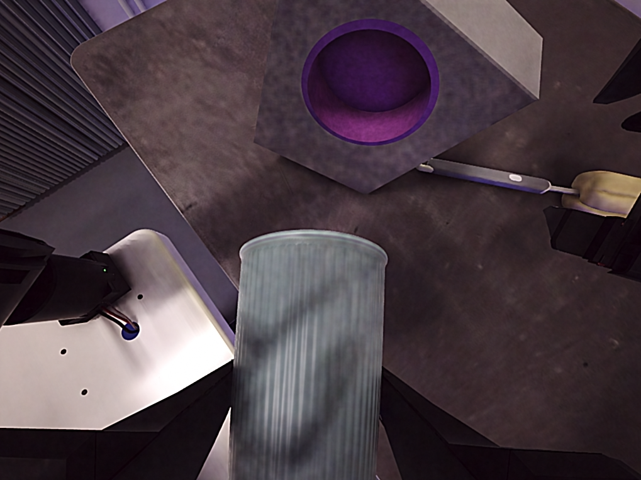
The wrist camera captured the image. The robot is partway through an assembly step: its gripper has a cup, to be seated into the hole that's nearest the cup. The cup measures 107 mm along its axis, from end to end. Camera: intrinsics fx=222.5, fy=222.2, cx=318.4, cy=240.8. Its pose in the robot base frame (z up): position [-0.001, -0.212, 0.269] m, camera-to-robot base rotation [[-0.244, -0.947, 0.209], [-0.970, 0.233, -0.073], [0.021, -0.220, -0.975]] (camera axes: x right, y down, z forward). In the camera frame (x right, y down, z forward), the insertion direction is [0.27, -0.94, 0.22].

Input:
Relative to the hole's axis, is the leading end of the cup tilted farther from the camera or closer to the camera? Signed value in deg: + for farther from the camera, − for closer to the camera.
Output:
+12
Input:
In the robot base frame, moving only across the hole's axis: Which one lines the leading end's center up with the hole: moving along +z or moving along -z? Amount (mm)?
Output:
+z, 0.2 mm
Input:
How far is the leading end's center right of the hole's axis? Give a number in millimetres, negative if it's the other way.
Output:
-3.8
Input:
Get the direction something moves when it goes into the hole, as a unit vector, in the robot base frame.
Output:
[0.87, -0.49, 0.00]
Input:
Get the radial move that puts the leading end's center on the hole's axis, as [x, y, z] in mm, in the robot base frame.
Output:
[-1.9, -3.3, 0.2]
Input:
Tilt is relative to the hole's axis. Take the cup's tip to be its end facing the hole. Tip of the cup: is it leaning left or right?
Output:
Left.
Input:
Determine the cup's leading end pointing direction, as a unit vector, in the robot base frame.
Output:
[0.94, -0.28, -0.19]
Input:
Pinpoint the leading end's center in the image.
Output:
[313, 260]
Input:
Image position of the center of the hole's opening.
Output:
[364, 99]
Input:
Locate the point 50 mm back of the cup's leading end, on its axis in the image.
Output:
[307, 356]
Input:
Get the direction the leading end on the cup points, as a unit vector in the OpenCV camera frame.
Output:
[0.04, -0.91, 0.40]
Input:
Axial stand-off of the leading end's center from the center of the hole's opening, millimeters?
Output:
118.8 mm
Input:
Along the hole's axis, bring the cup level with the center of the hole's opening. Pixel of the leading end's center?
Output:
[359, 98]
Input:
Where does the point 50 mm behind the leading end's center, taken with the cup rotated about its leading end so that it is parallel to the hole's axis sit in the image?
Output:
[287, 349]
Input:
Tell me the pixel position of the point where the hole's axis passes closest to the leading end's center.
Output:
[319, 262]
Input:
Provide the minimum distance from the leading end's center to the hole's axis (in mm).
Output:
3.8 mm
